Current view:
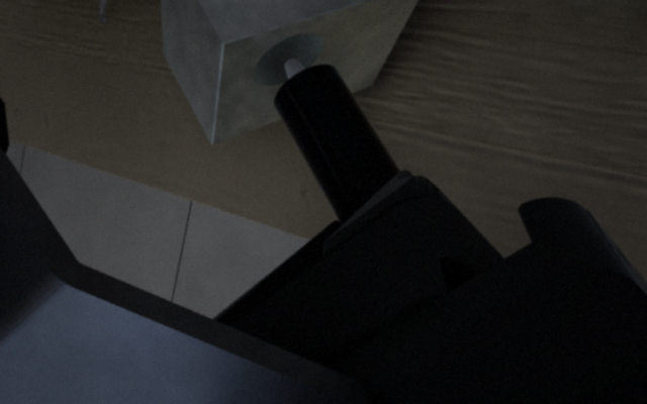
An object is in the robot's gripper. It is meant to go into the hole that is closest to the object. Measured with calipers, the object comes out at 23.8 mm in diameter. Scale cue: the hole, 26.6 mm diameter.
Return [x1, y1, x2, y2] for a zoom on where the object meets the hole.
[170, 10, 400, 240]
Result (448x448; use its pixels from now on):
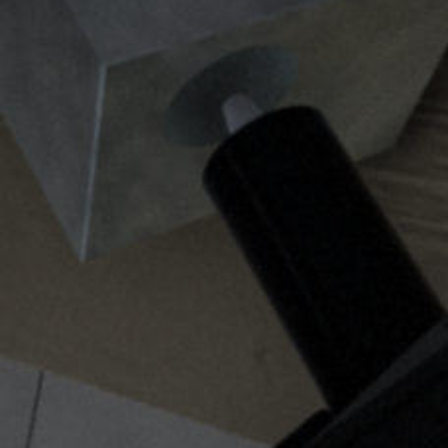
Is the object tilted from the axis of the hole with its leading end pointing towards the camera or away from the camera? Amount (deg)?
Away, 5 deg
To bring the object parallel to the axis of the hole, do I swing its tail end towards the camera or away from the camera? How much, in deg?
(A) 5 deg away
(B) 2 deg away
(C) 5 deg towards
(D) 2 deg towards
A
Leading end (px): (234, 103)
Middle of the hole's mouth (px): (231, 98)
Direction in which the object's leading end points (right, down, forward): [-0.47, -0.83, 0.32]
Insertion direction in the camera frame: [-0.49, -0.84, 0.24]
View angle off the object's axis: 57 deg
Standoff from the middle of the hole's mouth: 1.2 mm
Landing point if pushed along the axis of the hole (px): (231, 97)
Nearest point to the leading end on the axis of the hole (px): (234, 103)
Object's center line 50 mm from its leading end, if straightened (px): (380, 344)
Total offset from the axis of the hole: 0.2 mm
